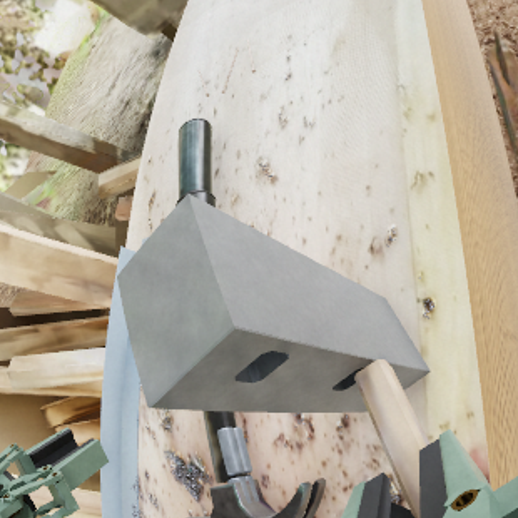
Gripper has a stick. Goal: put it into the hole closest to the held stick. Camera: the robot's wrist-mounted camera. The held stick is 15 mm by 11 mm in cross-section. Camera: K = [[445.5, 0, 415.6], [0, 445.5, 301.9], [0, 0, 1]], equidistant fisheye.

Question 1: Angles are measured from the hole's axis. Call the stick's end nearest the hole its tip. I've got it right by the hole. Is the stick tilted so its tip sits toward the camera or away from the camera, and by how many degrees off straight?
Tip away from the camera, 23°

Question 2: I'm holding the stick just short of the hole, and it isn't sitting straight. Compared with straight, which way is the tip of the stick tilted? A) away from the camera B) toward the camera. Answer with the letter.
A

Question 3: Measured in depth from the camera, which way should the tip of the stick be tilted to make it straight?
Toward the camera

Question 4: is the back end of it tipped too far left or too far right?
left

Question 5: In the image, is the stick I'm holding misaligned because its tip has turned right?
Yes

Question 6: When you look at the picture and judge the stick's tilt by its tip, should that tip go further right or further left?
The tip should go further left.

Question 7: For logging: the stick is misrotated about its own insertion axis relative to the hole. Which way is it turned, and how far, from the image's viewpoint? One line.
clockwise 9 degrees

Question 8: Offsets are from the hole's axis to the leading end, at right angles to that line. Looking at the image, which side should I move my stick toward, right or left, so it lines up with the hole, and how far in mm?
Left, 9.2 mm
